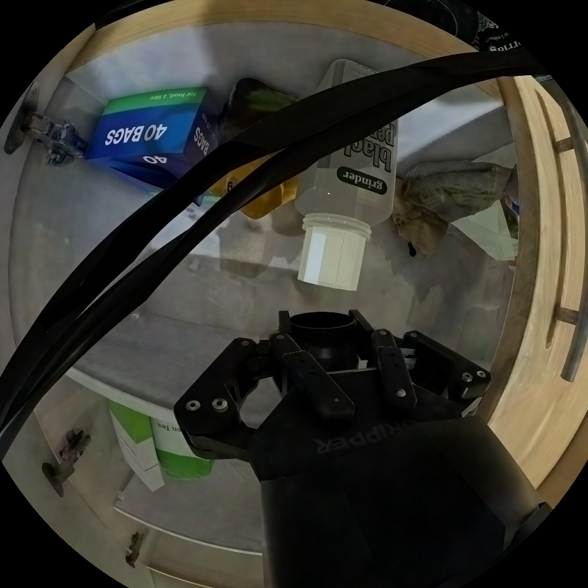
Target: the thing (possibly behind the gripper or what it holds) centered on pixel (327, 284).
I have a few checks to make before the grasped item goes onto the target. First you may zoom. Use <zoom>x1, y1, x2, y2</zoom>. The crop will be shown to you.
<zoom>270, 270, 400, 400</zoom>
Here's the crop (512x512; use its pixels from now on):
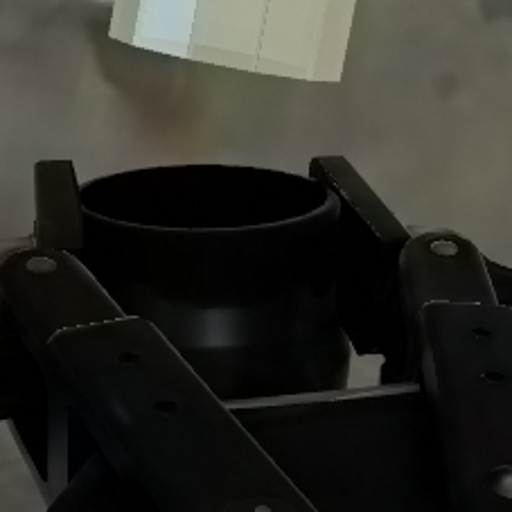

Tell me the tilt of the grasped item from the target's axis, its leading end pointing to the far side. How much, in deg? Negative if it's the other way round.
-2

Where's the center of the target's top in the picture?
[224, 56]

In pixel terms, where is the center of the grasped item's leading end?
[202, 192]

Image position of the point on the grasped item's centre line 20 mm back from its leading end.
[202, 301]

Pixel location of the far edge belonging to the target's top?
[226, 48]

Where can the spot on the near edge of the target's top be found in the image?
[222, 67]

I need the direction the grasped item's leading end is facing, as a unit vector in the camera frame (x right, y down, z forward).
[-0.03, -0.99, -0.15]

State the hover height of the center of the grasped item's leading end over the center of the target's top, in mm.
23.0

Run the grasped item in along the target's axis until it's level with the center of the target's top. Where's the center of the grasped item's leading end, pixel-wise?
[229, 60]

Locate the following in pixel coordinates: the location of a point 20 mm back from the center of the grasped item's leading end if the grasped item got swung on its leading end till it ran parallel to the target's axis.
[180, 299]
